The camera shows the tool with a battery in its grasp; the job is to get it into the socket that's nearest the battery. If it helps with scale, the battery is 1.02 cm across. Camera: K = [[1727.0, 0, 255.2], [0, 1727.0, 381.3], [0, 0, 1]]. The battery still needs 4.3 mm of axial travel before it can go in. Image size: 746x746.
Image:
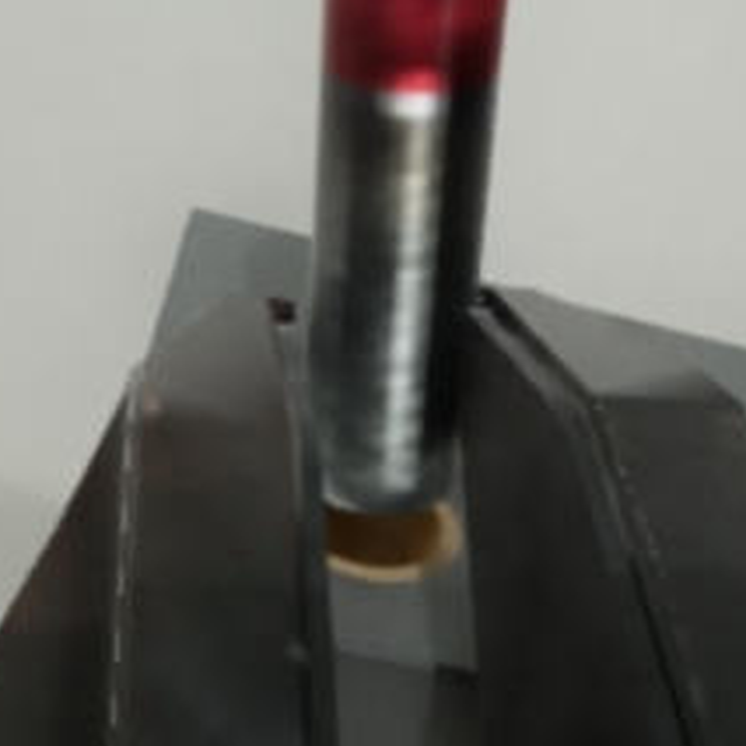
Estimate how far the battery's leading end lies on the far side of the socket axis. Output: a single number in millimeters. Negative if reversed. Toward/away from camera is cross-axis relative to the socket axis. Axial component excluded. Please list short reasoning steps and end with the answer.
Leading end at (379, 477), socket at (362, 513)
Gap along the axis ≈ 4.3 mm
Pushed straight in, it lands at (363, 528)
Its miss has a component of 13.9 px toward the camera
Scale that way ≈ 8.7 px/mm
Offset = 13.9 / 8.7 = 1.6 mm
Answer: -1.6

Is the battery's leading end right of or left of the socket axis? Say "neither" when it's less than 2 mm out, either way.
neither

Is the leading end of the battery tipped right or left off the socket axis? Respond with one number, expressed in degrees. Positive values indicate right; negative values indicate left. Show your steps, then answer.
Leading end at (379, 477)
30 mm back along its center line: (411, 42)
If it were straight, that would be at (519, 59)
The difference has a component of 107.7 px left
At about 17.78 px/mm, that's 107.7 / 17.78 = 6.1 mm
Its rear end leans asin(6.1 / 30) = 12° that way, so its leading end points right
Answer: 12

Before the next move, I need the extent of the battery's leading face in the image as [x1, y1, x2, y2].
[301, 433, 458, 524]

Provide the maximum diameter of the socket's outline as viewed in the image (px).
168 px

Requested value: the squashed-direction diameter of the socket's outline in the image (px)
97 px

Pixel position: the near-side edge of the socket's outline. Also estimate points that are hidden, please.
(345, 561)

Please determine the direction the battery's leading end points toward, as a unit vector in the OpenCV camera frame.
[-0.02, 0.85, 0.53]
